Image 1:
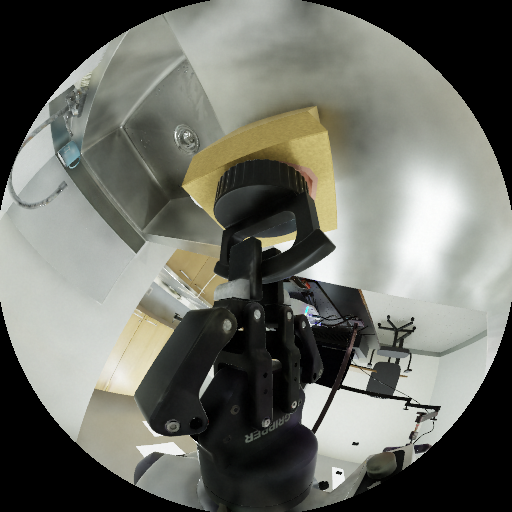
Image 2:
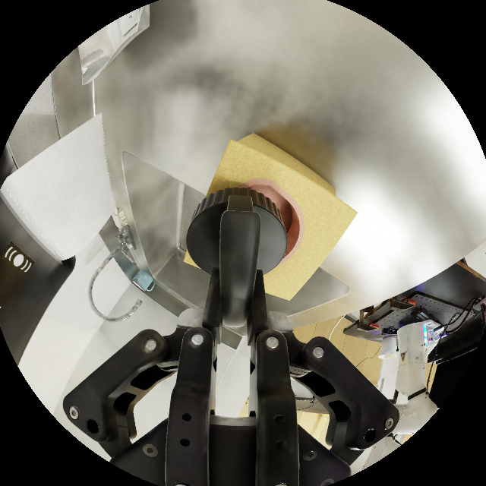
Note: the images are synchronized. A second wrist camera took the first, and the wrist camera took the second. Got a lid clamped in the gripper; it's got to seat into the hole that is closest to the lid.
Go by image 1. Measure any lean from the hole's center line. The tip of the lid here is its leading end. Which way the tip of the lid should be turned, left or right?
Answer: It should be turned to the left.
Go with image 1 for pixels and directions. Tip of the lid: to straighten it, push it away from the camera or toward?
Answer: Away
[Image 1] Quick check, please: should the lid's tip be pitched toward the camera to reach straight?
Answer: No
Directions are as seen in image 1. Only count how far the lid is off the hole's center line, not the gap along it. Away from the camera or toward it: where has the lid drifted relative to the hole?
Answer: Toward it
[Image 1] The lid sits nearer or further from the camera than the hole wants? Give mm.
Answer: Nearer, 15.1 mm.
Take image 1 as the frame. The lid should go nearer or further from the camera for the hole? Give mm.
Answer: Further, 15.1 mm.
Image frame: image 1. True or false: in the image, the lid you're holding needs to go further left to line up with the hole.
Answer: False
